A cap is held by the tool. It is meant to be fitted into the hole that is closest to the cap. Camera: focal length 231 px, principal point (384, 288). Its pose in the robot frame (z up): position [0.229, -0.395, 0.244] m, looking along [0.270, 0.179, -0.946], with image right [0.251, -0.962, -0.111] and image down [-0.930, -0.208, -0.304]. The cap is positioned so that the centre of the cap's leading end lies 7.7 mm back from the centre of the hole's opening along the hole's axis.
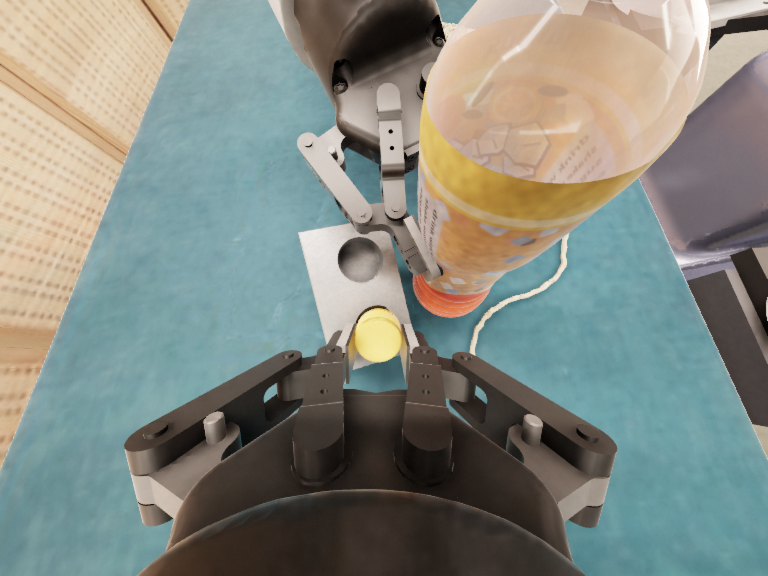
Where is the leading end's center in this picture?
(378, 329)
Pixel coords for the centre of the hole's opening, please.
(377, 327)
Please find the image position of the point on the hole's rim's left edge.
(354, 328)
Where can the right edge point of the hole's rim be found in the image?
(399, 327)
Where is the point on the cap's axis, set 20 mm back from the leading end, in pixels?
(378, 340)
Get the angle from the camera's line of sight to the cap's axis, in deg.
20°
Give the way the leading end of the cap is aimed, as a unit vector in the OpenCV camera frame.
[-0.01, -0.17, 0.99]
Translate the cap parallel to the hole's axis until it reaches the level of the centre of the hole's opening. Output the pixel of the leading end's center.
(376, 327)
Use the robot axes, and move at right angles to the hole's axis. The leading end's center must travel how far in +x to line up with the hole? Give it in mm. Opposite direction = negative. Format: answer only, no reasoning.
0.1
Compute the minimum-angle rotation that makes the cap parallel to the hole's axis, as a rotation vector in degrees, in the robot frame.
[8, 12, 7]
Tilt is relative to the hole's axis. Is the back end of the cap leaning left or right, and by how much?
Left, 12°
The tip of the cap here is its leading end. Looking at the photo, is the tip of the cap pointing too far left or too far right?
It's pointing too far right.
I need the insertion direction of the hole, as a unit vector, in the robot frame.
[0.19, 0.38, -0.90]
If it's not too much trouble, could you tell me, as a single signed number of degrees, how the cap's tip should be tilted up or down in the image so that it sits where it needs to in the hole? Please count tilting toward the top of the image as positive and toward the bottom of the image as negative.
-11°
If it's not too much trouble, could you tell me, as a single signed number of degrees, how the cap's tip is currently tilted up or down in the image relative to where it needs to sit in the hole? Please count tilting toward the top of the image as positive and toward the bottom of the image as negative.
+11°
